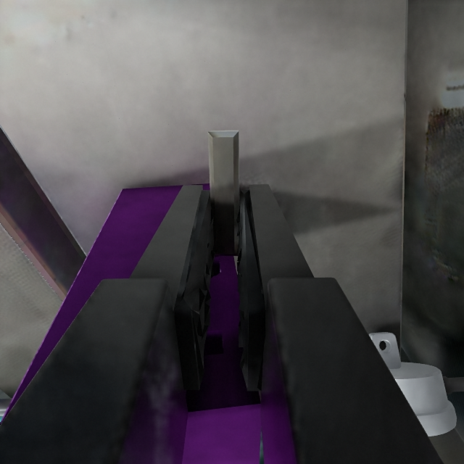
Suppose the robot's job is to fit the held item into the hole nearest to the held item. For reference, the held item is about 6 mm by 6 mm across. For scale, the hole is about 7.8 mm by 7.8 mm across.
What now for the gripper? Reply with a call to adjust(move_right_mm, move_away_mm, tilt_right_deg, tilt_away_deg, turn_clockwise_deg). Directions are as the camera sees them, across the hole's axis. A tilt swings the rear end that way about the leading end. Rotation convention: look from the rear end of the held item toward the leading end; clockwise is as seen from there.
adjust(-5.4, 4.2, -1, -10, -8)
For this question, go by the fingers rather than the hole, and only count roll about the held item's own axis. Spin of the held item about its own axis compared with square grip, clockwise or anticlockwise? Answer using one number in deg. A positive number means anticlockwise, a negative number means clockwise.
-2
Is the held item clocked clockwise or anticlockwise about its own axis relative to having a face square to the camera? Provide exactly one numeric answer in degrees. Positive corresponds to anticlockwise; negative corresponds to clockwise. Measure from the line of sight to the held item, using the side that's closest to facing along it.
-4
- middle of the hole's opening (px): [204, 266]
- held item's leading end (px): [226, 252]
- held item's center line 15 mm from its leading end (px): [225, 188]
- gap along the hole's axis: 7 mm
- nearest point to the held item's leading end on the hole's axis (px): [202, 243]
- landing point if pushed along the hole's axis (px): [227, 275]
